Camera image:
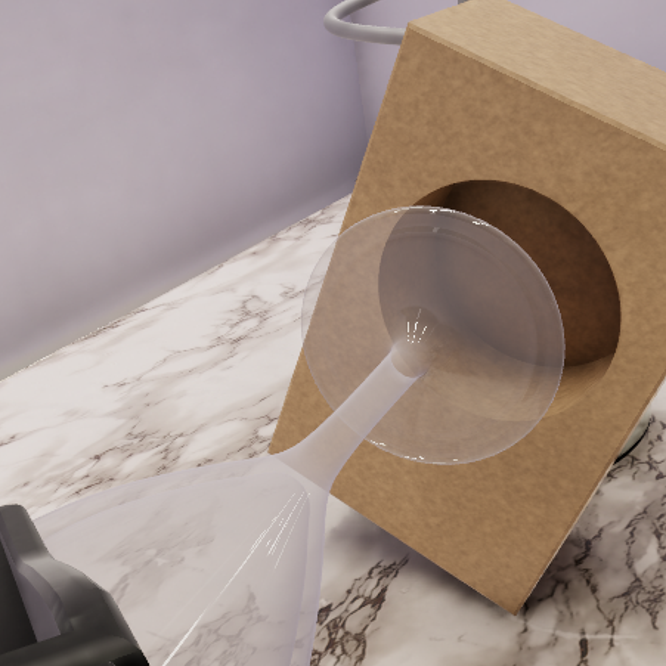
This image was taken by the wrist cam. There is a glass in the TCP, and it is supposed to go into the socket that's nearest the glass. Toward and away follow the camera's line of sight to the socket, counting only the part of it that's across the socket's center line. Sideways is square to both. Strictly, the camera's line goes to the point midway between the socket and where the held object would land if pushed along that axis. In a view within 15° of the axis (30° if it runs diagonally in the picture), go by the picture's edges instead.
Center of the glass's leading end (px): [428, 338]
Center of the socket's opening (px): [491, 306]
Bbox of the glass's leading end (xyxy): [305, 205, 565, 460]
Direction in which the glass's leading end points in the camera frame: [0.42, -0.38, 0.82]
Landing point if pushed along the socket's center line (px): [476, 296]

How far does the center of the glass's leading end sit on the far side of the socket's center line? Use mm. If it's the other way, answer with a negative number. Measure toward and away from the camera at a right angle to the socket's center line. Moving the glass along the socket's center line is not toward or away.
1.4

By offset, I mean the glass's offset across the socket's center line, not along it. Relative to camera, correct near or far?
Near

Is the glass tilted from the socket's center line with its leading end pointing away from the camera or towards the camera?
Away

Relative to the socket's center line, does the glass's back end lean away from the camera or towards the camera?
Towards

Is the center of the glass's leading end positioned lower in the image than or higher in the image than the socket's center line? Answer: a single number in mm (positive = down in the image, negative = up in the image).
-4.8
